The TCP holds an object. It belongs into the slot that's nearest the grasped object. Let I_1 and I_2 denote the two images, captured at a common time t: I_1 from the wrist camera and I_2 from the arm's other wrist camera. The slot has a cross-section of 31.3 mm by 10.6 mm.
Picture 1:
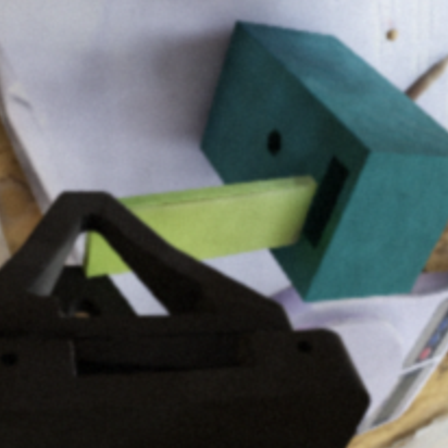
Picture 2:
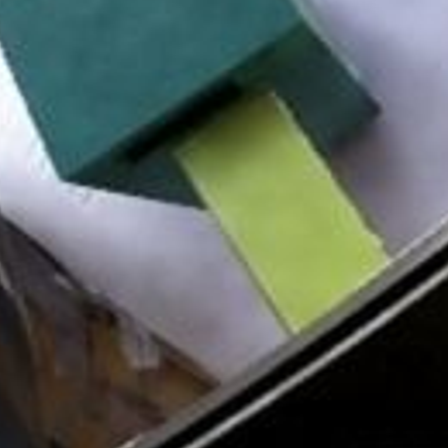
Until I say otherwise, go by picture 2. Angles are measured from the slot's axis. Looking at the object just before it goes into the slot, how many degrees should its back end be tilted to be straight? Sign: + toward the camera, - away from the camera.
-6°
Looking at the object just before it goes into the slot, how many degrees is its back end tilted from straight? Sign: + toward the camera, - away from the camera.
+6°
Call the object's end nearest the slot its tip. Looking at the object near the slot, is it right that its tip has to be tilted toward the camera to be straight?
Yes
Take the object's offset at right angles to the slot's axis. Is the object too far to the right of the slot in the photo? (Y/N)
Y
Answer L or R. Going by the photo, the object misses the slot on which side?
R
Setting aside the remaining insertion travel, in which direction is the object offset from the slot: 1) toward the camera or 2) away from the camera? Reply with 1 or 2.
2
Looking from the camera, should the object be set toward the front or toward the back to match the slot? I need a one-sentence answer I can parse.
It should be set toward the front.
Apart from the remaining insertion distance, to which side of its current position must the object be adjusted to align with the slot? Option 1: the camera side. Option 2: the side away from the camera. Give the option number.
1
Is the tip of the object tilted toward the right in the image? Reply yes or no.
no
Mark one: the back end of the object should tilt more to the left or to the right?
left
